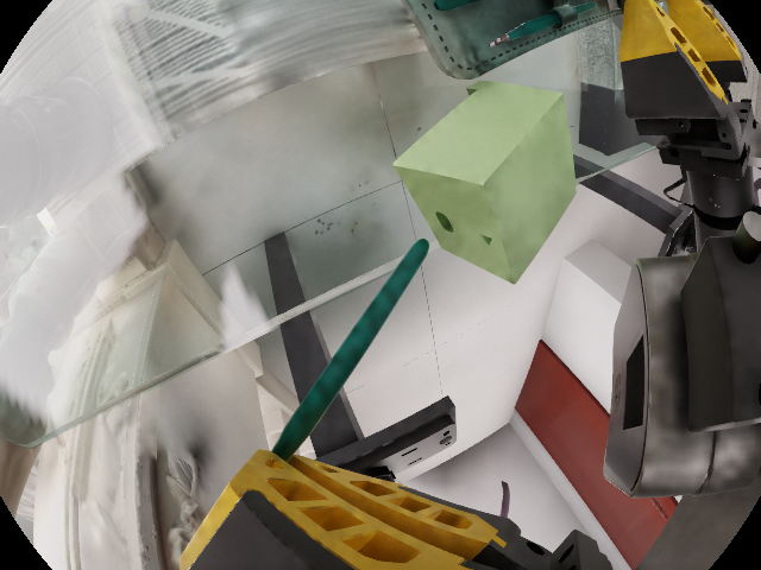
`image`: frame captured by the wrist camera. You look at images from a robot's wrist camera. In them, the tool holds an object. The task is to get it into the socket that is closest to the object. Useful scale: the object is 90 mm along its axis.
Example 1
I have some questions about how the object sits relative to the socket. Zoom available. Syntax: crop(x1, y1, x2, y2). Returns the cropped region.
crop(350, 180, 490, 320)
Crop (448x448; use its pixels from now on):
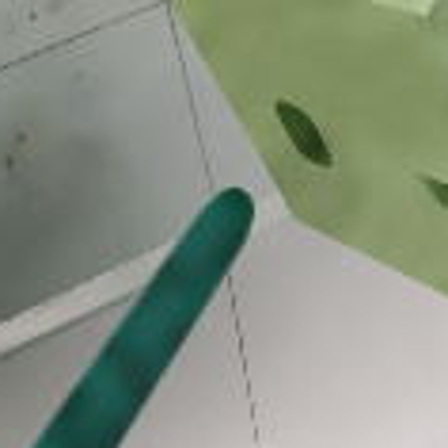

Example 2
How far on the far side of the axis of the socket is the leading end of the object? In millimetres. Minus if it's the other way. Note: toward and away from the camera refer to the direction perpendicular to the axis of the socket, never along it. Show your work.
Leading end at (242, 194), socket at (303, 134)
Gap along the axis ≈ 7.1 mm
Pushed straight in, it lands at (294, 137)
Its miss has a component of 7.8 px to the far side
Scale that way ≈ 4.45 px/mm
Offset = 7.8 / 4.45 = 1.8 mm
=> 1.8

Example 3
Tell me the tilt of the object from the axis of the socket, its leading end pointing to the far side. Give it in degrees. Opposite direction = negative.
0

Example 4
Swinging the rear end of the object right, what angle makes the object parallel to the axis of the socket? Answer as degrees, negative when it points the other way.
-8
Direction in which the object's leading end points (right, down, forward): [0.55, -0.83, 0.09]
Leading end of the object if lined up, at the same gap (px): (251, 193)
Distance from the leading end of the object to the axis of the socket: 1.8 mm
